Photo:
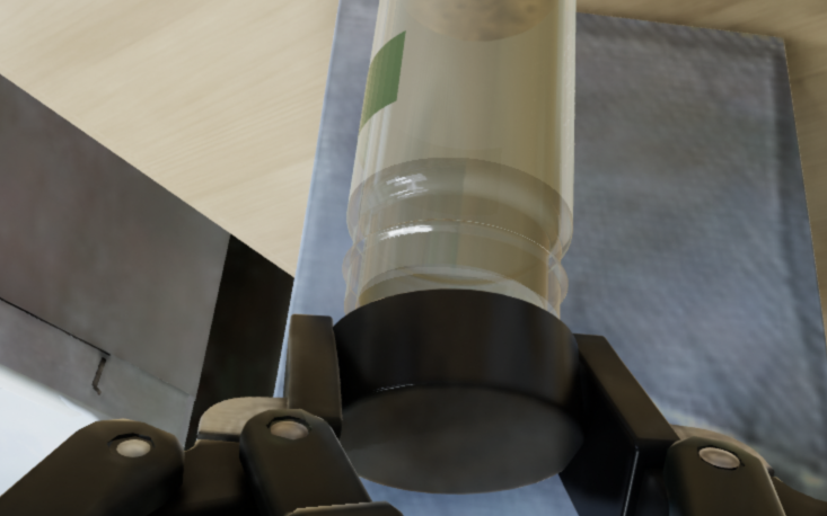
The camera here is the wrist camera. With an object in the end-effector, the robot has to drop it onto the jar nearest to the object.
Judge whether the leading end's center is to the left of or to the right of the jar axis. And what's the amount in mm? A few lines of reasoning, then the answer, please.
Leading end at (447, 356), jar at (449, 320)
Gap along the axis ≈ 7.6 mm
Pushed straight on, it lands at (451, 314)
Its miss has a component of 1.4 px to the right
Scale that way ≈ 5.98 px/mm
Offset = 1.4 / 5.98 = 0.2 mm
Answer: right, 0.2 mm

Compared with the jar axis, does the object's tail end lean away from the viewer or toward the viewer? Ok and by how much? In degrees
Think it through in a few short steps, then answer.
If it were straight, the object would be seen about 66° from end-on
It's seen about 61° from end-on
Its tail end leans 66 - 61 = 5° toward the viewer, so its leading end points away from the viewer
Answer: toward, 5°

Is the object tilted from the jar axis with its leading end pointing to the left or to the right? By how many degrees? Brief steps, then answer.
Leading end at (447, 356)
10 mm back along its center line: (449, 411)
If it were straight, that would be at (443, 413)
The difference has a component of 6.0 px to the right
At about 6.38 px/mm, that's 6.0 / 6.38 = 0.9 mm
Its tail end leans asin(0.9 / 10) = 5° that way, so its leading end points to the left
Answer: left, 5°

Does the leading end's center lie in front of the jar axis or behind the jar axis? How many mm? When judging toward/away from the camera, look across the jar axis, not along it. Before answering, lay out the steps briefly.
Leading end at (447, 356), jar at (449, 320)
Gap along the axis ≈ 7.6 mm
Pushed straight on, it lands at (451, 314)
Its miss has a component of 5.3 px toward the viewer
Scale that way ≈ 2.64 px/mm
Offset = 5.3 / 2.64 = 2.0 mm
Answer: in front, 2.0 mm

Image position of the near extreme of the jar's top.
(453, 267)

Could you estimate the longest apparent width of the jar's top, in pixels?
216 px

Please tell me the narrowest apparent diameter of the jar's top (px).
96 px

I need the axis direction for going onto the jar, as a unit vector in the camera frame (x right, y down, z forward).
[0.16, -0.84, 0.52]

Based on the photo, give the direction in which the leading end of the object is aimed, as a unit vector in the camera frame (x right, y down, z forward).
[0.07, -0.79, 0.60]

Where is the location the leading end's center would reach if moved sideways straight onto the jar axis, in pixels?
(446, 361)
